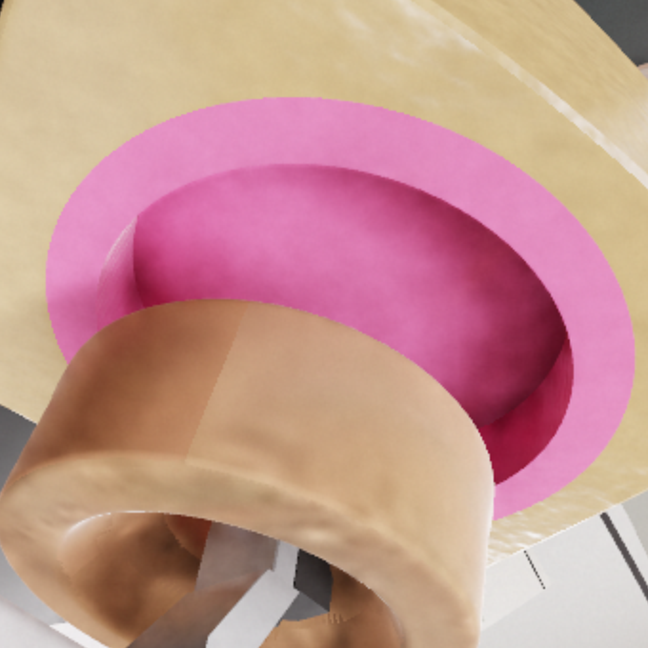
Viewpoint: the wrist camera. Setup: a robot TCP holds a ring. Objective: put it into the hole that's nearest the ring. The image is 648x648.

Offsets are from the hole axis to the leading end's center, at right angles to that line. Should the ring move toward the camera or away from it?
toward
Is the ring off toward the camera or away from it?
away
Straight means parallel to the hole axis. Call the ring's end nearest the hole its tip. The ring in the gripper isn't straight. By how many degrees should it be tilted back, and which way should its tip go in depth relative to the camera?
3°, tip toward the camera
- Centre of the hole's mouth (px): [324, 377]
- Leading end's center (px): [268, 470]
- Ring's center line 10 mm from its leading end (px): [255, 516]
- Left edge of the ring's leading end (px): [64, 409]
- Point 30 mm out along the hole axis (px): [285, 523]
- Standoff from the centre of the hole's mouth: 12.9 mm
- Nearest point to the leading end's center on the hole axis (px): [308, 434]
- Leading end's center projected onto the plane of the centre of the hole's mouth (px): [285, 415]
